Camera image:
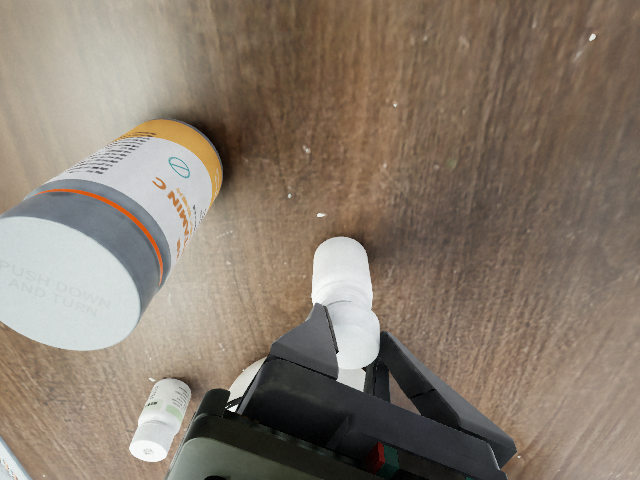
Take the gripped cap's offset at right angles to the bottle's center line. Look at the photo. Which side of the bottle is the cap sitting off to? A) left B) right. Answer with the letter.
B
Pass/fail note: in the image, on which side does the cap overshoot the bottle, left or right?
Right
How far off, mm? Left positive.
-2.6 mm
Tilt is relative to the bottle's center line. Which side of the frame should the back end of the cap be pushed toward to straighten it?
Right
